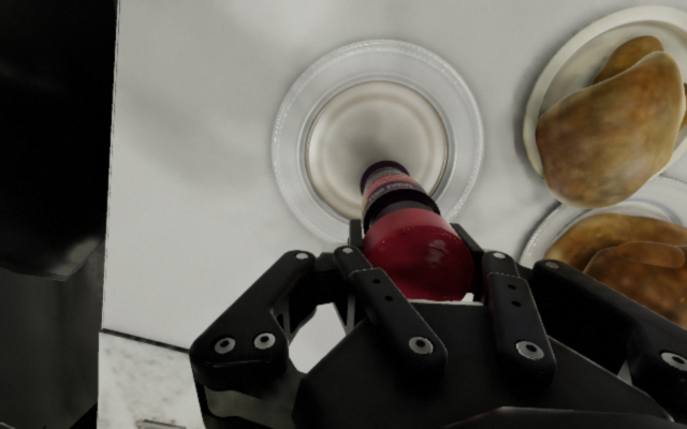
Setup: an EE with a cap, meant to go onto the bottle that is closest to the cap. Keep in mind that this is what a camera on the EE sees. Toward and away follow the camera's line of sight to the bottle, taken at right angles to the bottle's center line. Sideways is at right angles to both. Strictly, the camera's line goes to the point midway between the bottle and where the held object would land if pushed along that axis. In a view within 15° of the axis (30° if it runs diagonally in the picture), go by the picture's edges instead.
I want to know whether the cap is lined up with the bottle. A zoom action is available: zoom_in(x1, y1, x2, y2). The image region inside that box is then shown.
zoom_in(330, 120, 500, 290)
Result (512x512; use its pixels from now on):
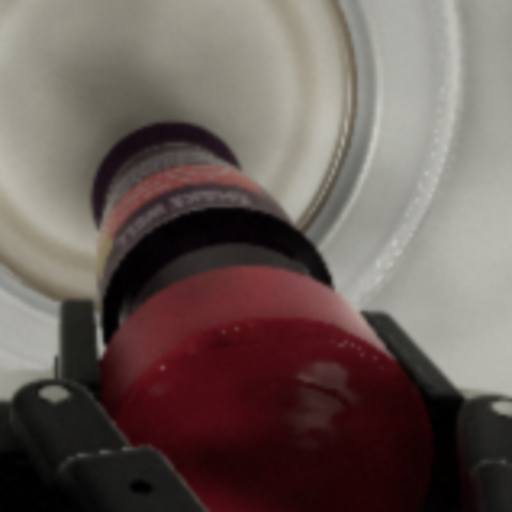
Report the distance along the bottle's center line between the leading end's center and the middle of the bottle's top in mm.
30.5 mm
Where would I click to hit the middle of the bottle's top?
(227,342)
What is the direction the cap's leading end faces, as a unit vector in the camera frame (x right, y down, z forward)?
[0.02, -0.37, 0.93]
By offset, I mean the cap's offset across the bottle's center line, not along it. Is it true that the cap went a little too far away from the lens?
No
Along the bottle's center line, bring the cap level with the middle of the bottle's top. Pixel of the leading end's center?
(208,328)
